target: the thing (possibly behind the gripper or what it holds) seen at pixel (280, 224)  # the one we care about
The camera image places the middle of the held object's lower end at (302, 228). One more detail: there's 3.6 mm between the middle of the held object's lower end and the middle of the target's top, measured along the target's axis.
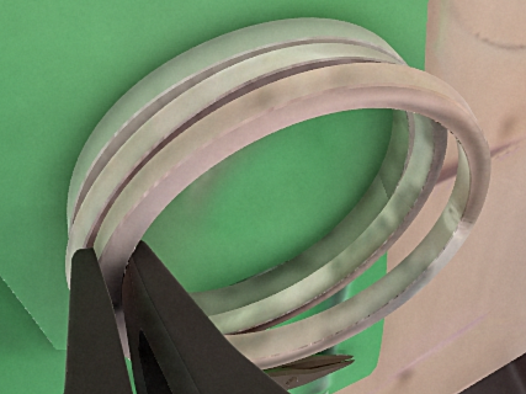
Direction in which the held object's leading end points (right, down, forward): [-0.37, -0.60, 0.70]
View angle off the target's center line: 56 degrees
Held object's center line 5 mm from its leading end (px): (311, 247)
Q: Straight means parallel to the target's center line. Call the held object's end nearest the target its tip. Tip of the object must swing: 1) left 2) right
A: 1
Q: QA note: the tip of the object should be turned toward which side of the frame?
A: Left
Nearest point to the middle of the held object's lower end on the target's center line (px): (288, 236)
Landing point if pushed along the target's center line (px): (294, 216)
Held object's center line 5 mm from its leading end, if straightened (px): (313, 246)
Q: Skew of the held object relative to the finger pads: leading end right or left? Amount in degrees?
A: 1 degree left
